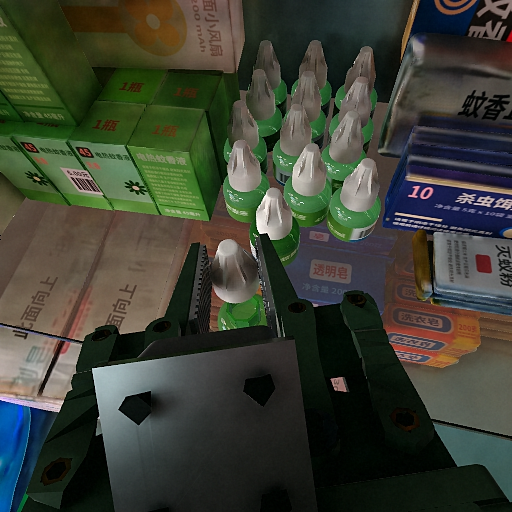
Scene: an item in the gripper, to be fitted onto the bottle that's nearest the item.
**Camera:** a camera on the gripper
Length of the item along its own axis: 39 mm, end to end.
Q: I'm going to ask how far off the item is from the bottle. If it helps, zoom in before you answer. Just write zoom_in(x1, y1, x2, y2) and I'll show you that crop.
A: zoom_in(150, 220, 280, 350)
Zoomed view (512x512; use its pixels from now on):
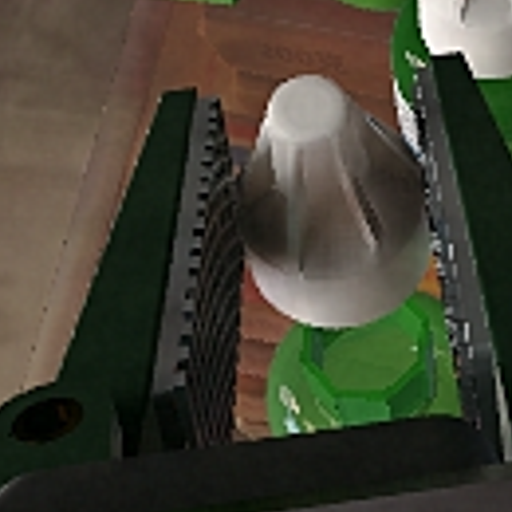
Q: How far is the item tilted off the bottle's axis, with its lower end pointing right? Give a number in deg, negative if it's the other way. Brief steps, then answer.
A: Lower end at (340, 240)
30 mm back along its center line: (316, 142)
If it were straight, that would be at (314, 141)
The difference has a component of 2.0 px right
At about 8.0 px/mm, that's 2.0 / 8.0 = 0.2 mm
Its top leans asin(0.2 / 30) = 0° that way
=> 0
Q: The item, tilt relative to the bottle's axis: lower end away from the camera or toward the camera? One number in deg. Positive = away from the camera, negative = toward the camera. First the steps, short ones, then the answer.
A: If it were straight, the item would be seen about 25° from end-on
It's seen about 25° from end-on
Its top leans 25 - 25 = 0°
=> 0
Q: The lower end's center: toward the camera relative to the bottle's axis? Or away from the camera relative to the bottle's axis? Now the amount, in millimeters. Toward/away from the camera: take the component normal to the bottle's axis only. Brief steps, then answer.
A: Lower end at (340, 240), bottle at (364, 338)
Gap along the axis ≈ 26.9 mm
Pushed straight on, it lands at (358, 309)
Its miss has a component of 29.4 px away from the camera
Scale that way ≈ 5.82 px/mm
Offset = 29.4 / 5.82 = 5.1 mm
=> 5.1 mm away
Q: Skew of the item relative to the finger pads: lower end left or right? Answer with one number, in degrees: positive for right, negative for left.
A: 0
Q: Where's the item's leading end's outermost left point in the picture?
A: (249, 265)
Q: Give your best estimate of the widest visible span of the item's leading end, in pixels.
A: 188
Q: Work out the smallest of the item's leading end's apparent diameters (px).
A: 169
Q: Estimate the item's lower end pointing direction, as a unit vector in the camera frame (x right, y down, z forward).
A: [0.05, 0.47, 0.88]
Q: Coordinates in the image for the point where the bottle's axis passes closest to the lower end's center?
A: (346, 272)
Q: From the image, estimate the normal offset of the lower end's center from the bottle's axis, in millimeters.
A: 5.1
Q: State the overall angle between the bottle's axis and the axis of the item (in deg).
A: 1
